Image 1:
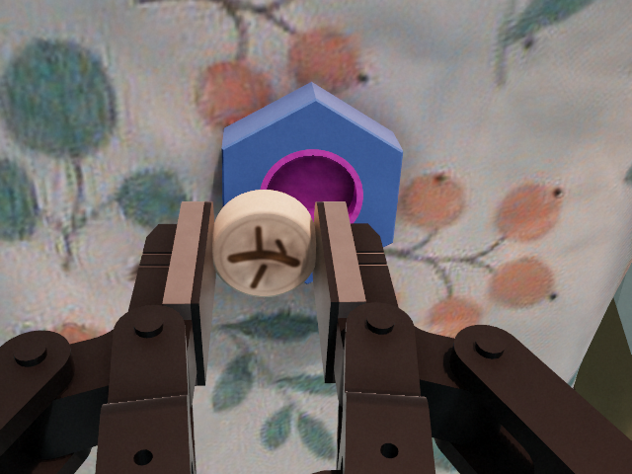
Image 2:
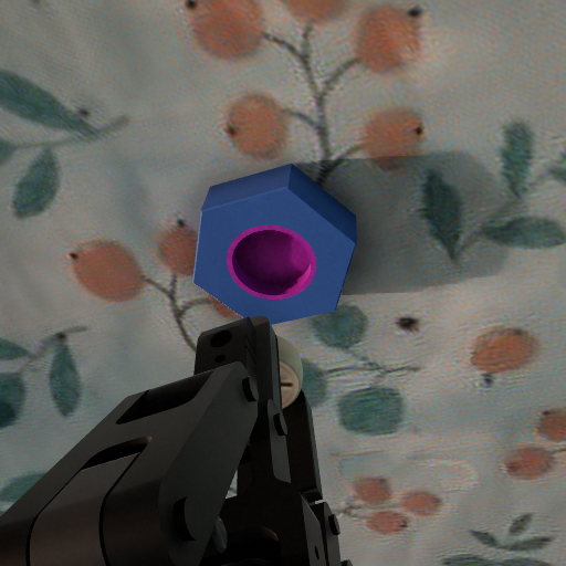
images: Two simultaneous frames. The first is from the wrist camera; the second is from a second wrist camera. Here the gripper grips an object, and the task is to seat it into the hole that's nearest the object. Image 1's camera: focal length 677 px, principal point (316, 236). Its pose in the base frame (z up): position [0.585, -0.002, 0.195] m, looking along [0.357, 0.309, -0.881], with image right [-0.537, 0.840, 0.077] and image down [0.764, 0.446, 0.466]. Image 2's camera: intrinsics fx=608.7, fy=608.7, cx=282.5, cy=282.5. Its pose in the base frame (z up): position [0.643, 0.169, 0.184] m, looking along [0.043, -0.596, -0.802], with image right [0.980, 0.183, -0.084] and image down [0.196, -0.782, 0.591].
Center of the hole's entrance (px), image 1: (311, 198)
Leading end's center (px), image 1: (264, 232)
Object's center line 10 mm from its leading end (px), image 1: (264, 256)
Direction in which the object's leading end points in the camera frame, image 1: [-0.07, -0.54, 0.84]
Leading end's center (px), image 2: (261, 362)
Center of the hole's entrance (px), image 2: (271, 263)
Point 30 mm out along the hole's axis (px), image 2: (261, 322)
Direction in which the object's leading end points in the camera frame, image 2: [0.01, -0.58, 0.82]
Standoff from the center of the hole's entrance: 31 mm
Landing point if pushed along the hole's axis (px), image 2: (271, 298)
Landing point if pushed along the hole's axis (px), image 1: (263, 181)
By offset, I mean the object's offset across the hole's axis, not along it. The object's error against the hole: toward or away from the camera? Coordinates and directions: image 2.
Away
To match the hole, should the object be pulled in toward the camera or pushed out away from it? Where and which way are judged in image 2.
Pulled in
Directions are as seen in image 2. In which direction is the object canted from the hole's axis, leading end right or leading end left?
Left
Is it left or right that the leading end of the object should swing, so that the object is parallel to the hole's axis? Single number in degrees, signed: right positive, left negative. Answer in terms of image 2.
4
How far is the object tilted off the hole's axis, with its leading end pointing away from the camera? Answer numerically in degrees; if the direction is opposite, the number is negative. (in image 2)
2
